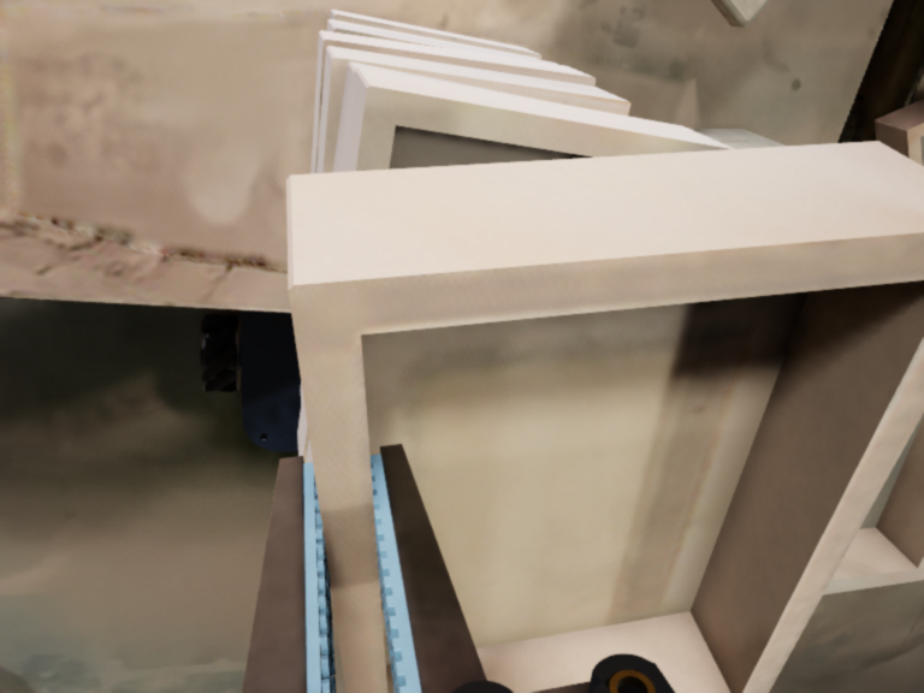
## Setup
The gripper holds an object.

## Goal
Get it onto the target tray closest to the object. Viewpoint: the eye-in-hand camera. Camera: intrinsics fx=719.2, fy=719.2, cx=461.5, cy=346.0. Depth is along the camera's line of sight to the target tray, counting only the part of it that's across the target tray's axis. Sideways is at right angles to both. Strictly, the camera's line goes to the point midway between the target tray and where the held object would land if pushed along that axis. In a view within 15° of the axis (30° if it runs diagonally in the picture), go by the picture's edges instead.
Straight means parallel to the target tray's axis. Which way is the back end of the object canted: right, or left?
It's canted left.
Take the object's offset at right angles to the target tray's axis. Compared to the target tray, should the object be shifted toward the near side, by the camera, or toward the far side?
Toward the far side, 11.9 mm.
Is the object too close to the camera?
Yes.
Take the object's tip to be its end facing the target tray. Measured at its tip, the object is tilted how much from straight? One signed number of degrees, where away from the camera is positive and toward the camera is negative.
-7°
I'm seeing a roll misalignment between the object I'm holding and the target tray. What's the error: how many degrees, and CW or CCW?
12° CCW
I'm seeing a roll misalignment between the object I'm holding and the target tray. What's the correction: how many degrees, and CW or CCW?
12° CW
